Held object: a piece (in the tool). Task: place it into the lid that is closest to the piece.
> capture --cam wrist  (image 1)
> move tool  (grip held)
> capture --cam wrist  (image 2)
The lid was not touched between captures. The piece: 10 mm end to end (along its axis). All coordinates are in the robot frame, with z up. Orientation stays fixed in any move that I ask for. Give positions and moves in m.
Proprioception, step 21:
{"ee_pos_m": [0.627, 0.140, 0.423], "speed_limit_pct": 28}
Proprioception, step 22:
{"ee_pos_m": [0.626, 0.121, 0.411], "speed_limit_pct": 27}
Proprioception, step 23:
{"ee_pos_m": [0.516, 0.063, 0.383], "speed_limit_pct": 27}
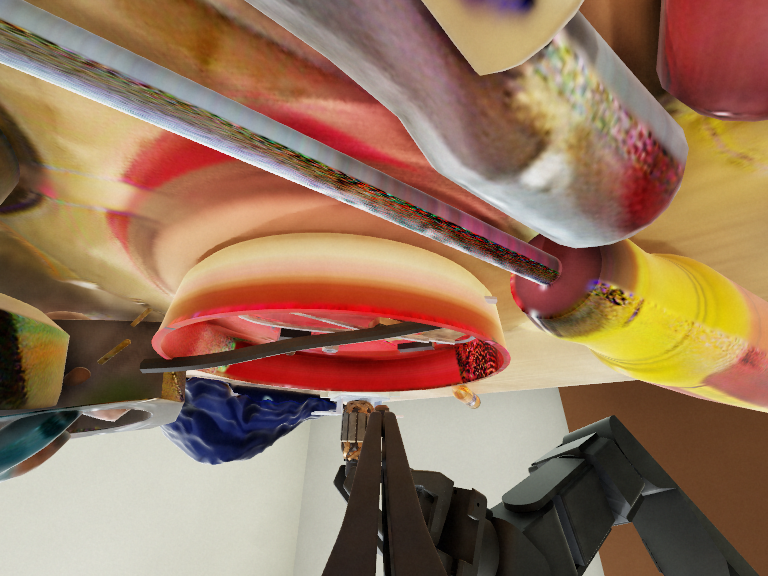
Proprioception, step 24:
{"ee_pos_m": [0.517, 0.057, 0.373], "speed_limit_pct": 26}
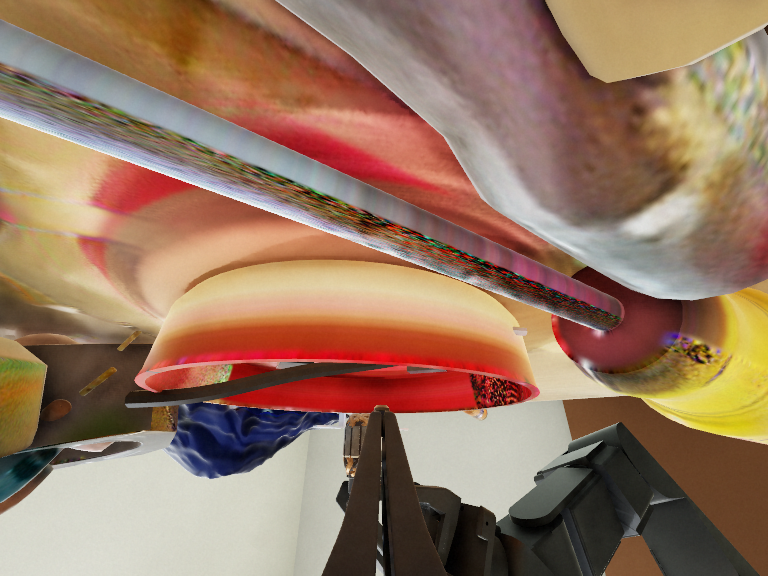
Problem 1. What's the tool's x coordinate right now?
0.517
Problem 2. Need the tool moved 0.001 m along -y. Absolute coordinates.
[0.517, 0.056, 0.373]
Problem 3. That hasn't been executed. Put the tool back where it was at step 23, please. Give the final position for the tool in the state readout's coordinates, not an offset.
[0.516, 0.063, 0.383]
